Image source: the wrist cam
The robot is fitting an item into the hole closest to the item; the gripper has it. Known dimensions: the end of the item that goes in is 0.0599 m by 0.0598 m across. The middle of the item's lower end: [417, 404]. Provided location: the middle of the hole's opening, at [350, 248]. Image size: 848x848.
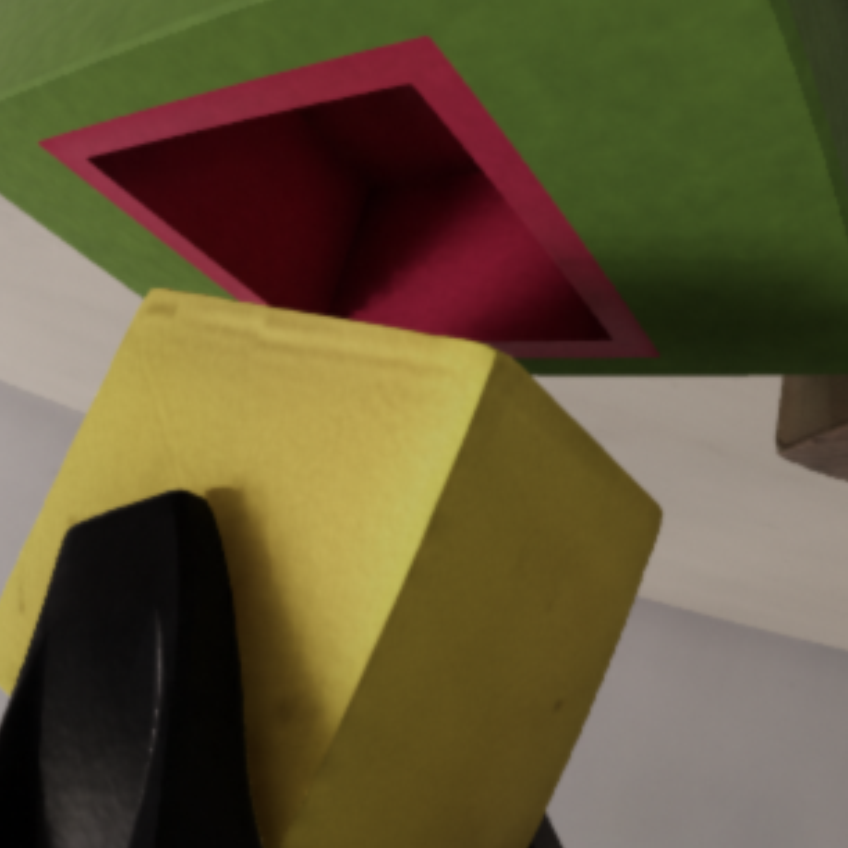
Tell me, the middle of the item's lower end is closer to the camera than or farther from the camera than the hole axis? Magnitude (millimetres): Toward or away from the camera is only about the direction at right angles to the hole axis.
4 mm farther

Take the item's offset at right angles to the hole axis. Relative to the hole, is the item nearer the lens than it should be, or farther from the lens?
Farther
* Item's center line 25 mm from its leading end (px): [348, 566]
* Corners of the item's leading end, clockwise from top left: [149, 284], [499, 342], [667, 512], [374, 437]
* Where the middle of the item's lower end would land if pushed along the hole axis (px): [450, 290]
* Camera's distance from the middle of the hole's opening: 13.7 cm
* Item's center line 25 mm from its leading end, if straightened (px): [366, 571]

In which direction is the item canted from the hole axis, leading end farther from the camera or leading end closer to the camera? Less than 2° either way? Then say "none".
Closer

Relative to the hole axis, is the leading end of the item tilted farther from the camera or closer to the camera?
Closer
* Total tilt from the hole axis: 9°
